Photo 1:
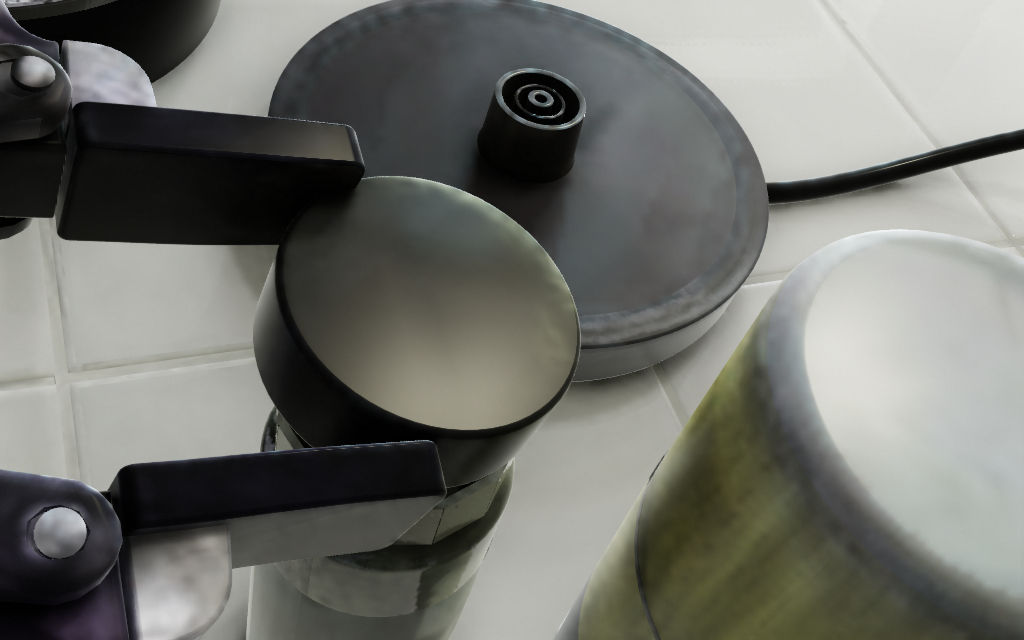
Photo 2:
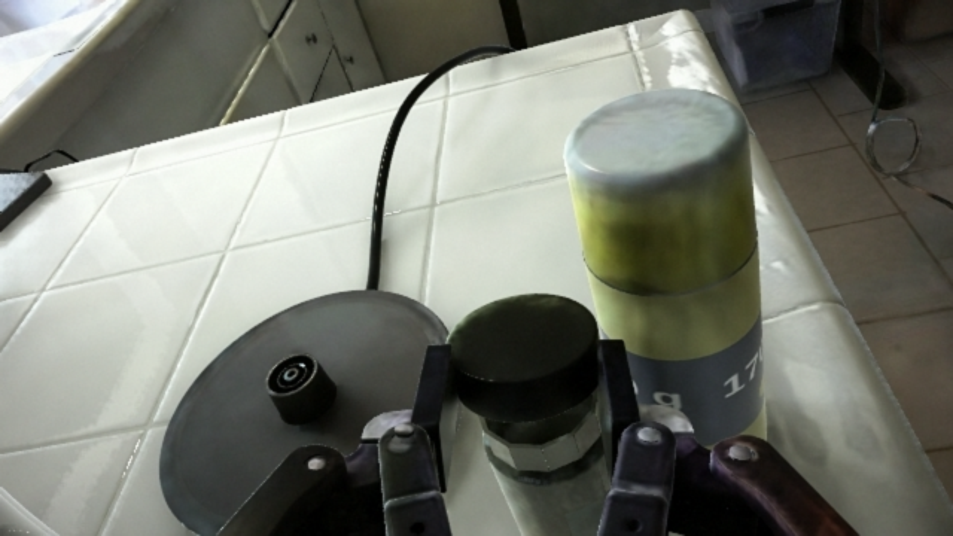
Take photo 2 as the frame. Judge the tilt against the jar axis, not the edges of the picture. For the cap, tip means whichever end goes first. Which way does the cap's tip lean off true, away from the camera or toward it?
Toward
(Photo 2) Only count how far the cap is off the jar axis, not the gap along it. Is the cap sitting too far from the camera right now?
No
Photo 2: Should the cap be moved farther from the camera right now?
Yes
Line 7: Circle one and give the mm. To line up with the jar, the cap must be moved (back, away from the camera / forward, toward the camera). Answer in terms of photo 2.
Back, away from the camera, 1.9 mm
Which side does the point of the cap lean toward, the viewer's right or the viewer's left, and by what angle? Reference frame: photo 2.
The viewer's left, 5°
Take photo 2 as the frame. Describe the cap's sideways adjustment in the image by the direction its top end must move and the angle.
Left, 5°
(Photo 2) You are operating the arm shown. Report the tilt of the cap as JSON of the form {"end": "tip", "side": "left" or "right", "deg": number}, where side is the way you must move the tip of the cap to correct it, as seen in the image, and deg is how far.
{"end": "tip", "side": "right", "deg": 5}
